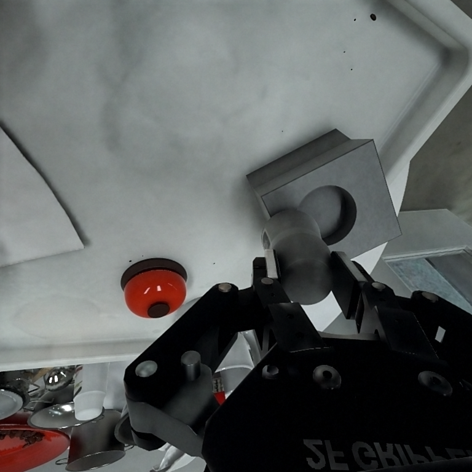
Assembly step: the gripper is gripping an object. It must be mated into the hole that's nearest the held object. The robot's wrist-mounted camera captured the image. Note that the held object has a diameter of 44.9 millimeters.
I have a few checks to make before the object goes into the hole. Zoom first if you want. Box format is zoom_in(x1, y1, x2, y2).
zoom_in(190, 130, 390, 330)
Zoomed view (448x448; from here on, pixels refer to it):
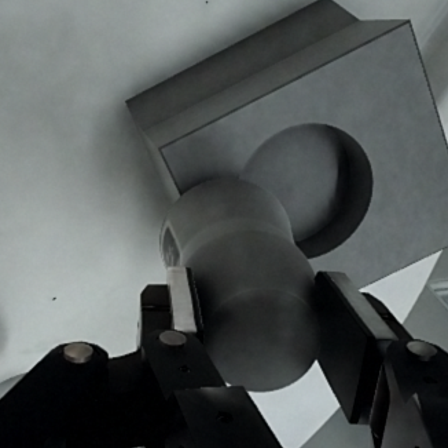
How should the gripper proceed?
Tilt the object's back end 7 deg right and 2 deg up in the image, pivoting on its leading end. Shift the object 28.6 mm right and 14.9 mm up in the image. Then slide it straight in.
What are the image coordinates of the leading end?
[224, 241]
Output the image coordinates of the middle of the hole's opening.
[304, 194]
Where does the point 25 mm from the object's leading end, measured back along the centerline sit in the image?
[235, 271]
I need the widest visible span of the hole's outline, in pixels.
146 px
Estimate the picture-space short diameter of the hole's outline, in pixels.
128 px
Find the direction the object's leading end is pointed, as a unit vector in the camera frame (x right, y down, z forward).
[0.05, -0.35, 0.93]
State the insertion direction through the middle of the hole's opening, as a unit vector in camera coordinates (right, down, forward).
[-0.08, -0.32, 0.94]
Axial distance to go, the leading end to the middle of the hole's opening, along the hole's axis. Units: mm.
4.7 mm
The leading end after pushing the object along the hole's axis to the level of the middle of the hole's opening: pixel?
[221, 237]
